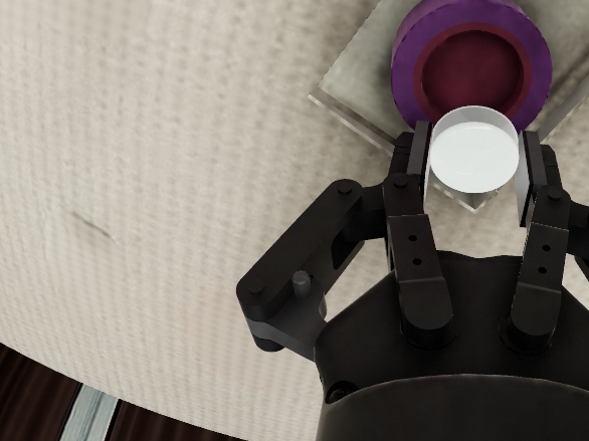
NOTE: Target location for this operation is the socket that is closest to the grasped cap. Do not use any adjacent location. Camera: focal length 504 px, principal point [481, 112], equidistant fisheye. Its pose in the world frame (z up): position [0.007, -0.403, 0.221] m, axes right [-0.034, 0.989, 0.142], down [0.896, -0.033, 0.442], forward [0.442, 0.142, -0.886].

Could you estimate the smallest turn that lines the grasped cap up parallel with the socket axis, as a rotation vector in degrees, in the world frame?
[-8, -7, 0]

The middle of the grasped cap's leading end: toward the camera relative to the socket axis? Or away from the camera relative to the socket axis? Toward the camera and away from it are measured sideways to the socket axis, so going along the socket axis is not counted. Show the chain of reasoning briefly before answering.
Leading end at [474, 142], socket at [473, 80]
Gap along the axis ≈ 4.5 mm
Pushed straight in, it lands at [473, 137]
Its miss has a component of 54.9 px away from the camera
Scale that way ≈ 2.1 px/mm
Offset = 54.9 / 2.1 = 26.1 mm
Answer: Away

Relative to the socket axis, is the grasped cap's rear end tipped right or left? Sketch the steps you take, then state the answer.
Leading end at [474, 142]
10 mm back along its center line: [474, 156]
If it were straight, that would be at [477, 154]
The difference has a component of 4.1 px left
At about 2.42 px/mm, that's 4.1 / 2.42 = 1.7 mm
Its rear end leans asin(1.7 / 10) = 10° that way, so its leading end points right
Answer: Left

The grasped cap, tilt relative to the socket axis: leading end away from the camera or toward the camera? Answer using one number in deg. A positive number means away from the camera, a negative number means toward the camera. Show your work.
If it were straight, the grasped cap would be seen about 31° from end-on
It's seen about 36° from end-on
Its rear end leans 36 - 31 = 5° away from the camera, so its leading end points toward the camera
Answer: -5
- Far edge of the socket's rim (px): [485, 123]
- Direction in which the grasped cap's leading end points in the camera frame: [0.00, -0.55, 0.84]
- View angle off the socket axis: 24°
